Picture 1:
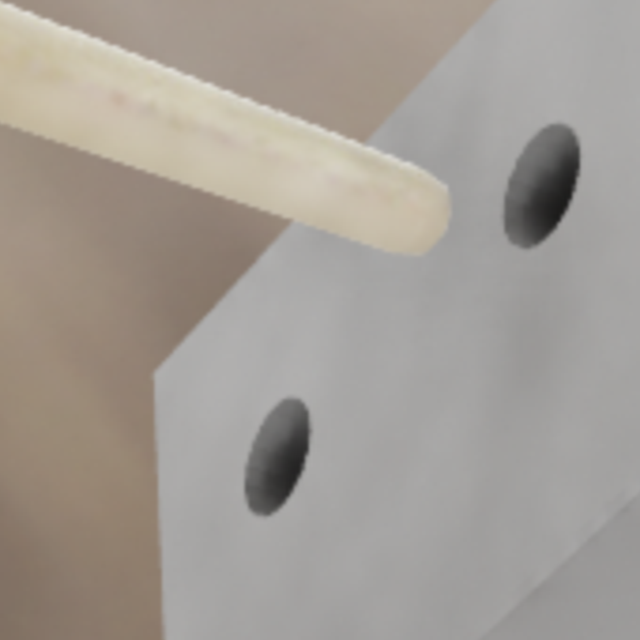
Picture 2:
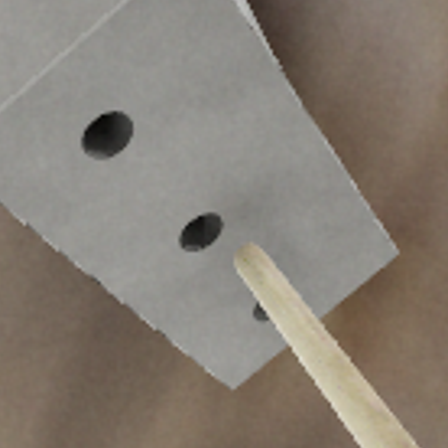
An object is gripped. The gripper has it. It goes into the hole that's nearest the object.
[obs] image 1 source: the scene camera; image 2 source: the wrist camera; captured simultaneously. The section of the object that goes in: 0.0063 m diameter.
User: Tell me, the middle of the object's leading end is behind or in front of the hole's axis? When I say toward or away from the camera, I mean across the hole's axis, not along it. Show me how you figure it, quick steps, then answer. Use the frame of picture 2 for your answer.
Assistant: Picture 2: leading end at (242, 250), hole at (201, 232)
Picture 1: leading end at (439, 222), hole at (541, 185)
Let g be the gap along the axis, d the offset away from picture 2's camera, and s the offset to the right in picture 2
s ≈ 3.8 mm
In picture 2 it looks 6.5 mm out along the axis: 0.8 g + 0.6 d - 0.01 s = 6.5
In picture 1 it looks 4.4 mm across the axis (down is positive): 0.7 d + 0.72 s = 4.4
Solving: g = 6.4 mm, d = 2.4 mm
=> Behind

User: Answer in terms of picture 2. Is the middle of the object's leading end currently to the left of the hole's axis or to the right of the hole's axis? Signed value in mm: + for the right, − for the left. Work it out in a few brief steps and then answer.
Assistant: Leading end at (242, 250), hole at (201, 232)
Gap along the axis ≈ 6.4 mm
Pushed straight in, it lands at (224, 225)
Its miss has a component of 22.4 px to the right
Scale that way ≈ 5.84 px/mm
Offset = 22.4 / 5.84 = 3.8 mm
=> +3.8

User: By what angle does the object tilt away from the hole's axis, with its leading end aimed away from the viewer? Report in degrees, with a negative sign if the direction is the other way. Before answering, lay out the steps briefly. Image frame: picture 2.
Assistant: Leading end at (242, 250)
30 mm back along its center line: (336, 376)
If it were straight, that would be at (337, 375)
The difference has a component of 0.5 px away from the viewer
At about 2.96 px/mm, that's 0.5 / 2.96 = 0.2 mm
Its back end leans asin(0.2 / 30) = 0° that way
=> 0

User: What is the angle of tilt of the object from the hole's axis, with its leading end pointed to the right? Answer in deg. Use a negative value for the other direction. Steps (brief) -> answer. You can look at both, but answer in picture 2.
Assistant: Leading end at (242, 250)
30 mm back along its center line: (336, 376)
If it were straight, that would be at (337, 375)
The difference has a component of 1.1 px to the left
At about 6.27 px/mm, that's 1.1 / 6.27 = 0.2 mm
Its back end leans asin(0.2 / 30) = 0° that way
=> 0
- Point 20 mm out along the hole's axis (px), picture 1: (272, 84)
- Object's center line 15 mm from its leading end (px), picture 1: (232, 146)
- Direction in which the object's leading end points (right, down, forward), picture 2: [-0.54, -0.74, 0.40]
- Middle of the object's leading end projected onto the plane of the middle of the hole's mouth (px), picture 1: (524, 253)

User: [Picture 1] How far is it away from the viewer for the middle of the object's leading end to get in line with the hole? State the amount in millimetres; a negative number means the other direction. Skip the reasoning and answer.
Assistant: +1.0

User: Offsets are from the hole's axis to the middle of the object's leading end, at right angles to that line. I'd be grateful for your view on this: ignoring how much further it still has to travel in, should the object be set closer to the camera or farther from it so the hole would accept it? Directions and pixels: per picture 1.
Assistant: farther
